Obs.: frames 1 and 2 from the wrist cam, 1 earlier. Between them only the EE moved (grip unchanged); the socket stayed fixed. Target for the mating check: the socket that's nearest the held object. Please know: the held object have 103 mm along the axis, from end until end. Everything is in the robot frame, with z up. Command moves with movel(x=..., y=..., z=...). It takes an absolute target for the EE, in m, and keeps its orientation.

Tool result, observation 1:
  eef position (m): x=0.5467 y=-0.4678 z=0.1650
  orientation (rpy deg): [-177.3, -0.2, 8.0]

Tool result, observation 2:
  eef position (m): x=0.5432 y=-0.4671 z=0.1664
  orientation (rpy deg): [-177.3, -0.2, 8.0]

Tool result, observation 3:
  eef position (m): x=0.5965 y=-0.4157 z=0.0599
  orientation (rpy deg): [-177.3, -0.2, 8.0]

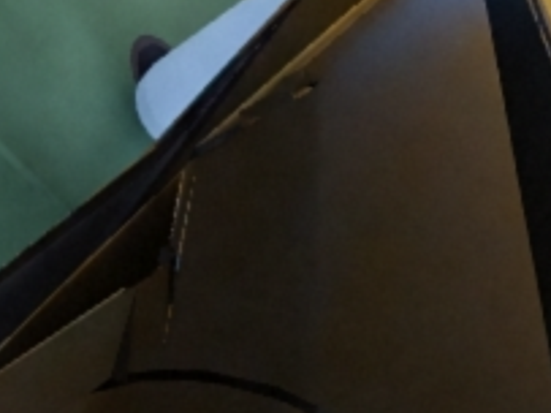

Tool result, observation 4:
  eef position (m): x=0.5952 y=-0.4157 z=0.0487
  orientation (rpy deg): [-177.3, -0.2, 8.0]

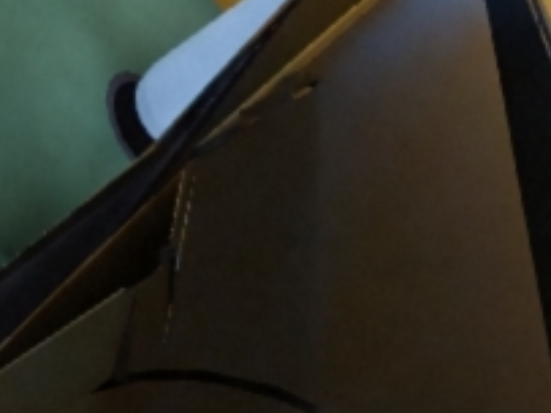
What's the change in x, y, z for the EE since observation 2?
x=0.0520 y=0.0514 z=-0.1177

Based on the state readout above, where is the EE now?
x=0.5952 y=-0.4157 z=0.0487
